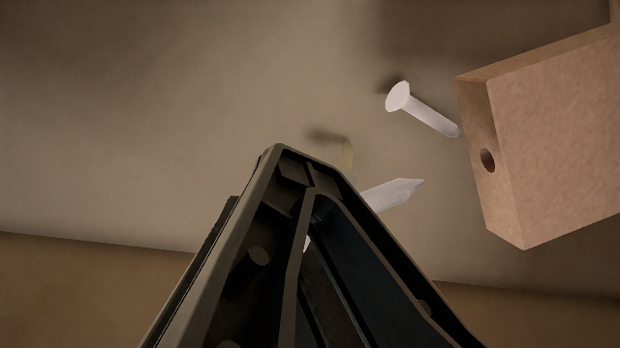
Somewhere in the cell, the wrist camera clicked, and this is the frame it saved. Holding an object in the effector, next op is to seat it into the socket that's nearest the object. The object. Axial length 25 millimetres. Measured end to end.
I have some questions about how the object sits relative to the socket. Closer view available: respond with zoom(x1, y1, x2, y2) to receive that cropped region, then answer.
zoom(370, 60, 560, 250)
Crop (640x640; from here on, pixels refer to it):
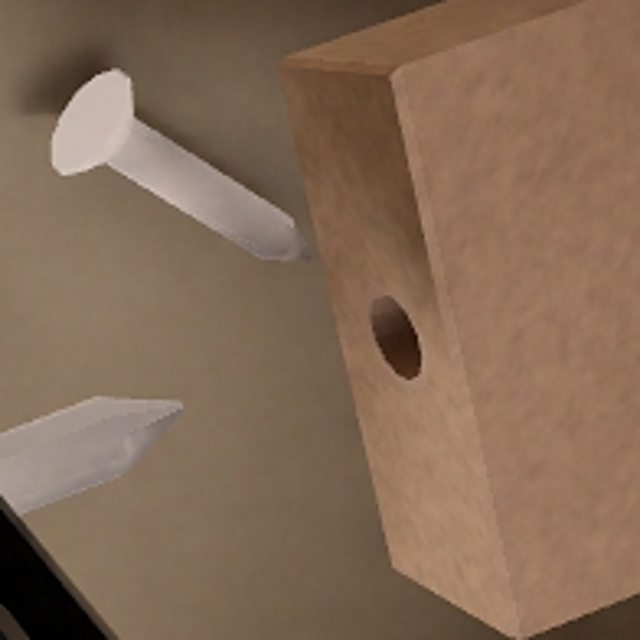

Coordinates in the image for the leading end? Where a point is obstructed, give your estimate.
(182, 407)

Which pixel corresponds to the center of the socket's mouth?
(395, 337)

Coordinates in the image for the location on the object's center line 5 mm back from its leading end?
(96, 440)

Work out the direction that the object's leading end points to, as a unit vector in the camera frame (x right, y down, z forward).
[0.93, -0.35, 0.11]

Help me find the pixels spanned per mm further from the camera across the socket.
8.1

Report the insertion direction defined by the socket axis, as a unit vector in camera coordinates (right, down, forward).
[0.93, -0.34, 0.12]

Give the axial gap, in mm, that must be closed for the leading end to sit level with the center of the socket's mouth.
13.3 mm

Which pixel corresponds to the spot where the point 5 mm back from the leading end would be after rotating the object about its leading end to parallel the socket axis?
(95, 439)

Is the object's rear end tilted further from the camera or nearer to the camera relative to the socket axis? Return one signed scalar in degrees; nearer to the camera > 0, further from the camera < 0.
-1

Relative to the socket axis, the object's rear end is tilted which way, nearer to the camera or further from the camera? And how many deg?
further, 1°

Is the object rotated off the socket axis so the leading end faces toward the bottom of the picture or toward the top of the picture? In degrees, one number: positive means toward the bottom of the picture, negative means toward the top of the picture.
-1

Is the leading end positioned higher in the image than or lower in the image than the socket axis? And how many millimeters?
higher, 0.4 mm

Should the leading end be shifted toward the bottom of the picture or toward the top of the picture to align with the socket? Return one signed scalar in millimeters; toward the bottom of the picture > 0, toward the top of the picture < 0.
+0.4

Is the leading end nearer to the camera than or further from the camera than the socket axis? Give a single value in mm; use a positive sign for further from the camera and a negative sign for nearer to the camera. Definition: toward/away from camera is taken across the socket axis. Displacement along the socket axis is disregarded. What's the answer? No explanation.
-1.8
